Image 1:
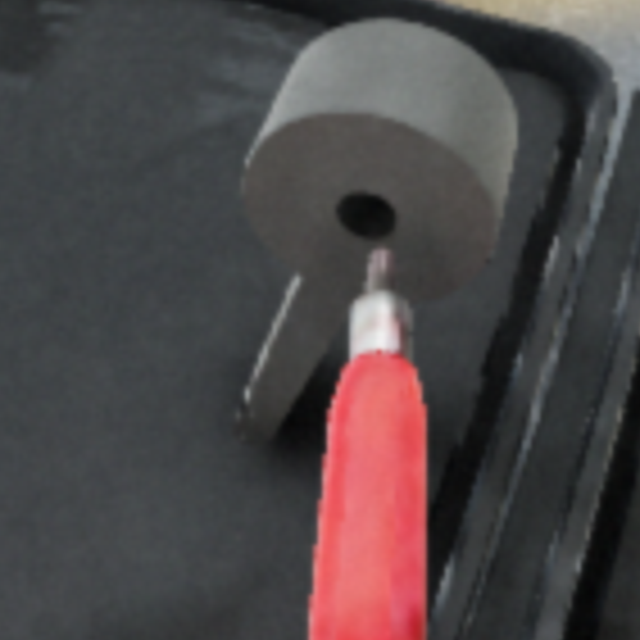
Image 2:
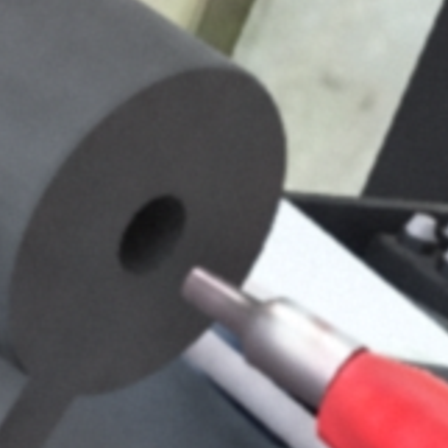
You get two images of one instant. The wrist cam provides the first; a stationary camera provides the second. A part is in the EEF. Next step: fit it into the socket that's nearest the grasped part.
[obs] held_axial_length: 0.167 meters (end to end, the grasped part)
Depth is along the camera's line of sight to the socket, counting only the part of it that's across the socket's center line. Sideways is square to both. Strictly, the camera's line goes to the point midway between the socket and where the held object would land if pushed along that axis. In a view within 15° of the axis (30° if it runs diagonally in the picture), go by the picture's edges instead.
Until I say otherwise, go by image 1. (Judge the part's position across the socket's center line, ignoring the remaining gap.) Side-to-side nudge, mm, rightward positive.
-3.4 mm
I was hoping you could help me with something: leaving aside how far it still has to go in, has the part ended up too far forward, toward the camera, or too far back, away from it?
back
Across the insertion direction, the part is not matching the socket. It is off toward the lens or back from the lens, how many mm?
Back from the lens, 2.1 mm.
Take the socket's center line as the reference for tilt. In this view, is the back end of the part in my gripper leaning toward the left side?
No
